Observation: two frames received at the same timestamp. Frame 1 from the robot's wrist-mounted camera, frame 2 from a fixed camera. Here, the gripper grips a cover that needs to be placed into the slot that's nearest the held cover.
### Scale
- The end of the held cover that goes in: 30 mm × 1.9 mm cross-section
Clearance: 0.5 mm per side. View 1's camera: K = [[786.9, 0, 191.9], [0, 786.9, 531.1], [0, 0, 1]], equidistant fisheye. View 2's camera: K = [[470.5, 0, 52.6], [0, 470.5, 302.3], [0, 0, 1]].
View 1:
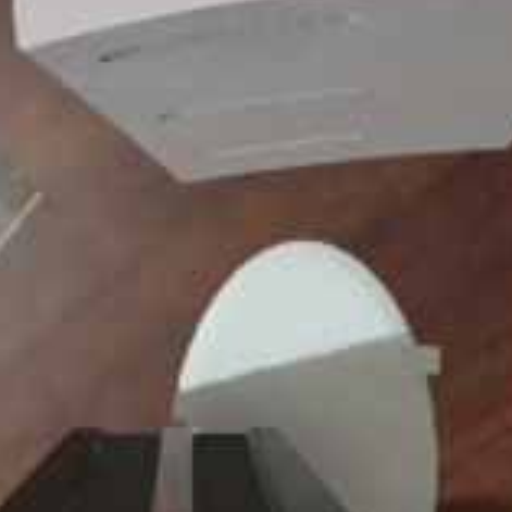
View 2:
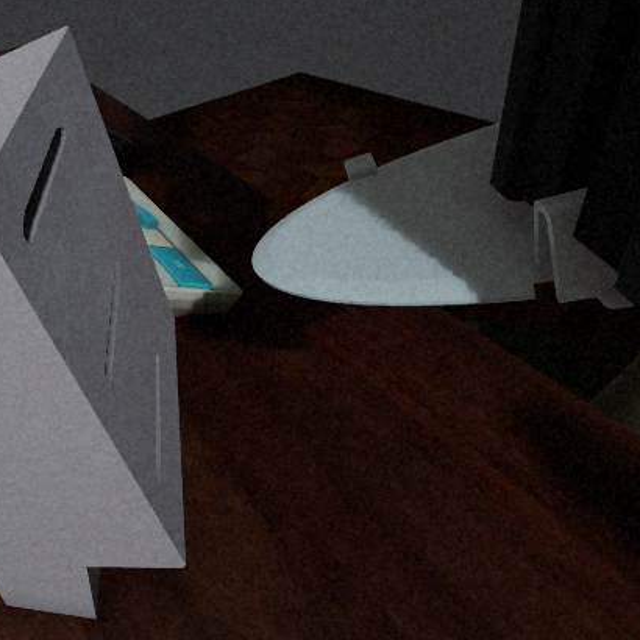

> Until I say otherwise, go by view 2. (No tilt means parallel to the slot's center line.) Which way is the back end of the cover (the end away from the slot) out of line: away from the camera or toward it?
Toward it
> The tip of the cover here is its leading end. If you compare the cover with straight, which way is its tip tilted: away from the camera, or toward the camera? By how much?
Away from the camera, 10 degrees
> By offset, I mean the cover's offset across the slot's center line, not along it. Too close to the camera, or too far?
Too far.
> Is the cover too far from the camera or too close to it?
Too far from the camera, by 2 mm.
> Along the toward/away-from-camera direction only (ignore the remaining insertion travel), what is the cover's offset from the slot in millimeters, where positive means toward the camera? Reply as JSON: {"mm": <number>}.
{"mm": -2}
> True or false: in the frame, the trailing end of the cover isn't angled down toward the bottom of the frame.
True
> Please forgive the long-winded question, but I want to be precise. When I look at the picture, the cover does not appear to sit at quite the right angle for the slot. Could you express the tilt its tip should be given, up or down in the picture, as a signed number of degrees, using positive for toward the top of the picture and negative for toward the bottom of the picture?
+2°
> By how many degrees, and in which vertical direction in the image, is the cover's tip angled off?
2° down
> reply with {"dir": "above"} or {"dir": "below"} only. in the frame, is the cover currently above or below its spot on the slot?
{"dir": "above"}
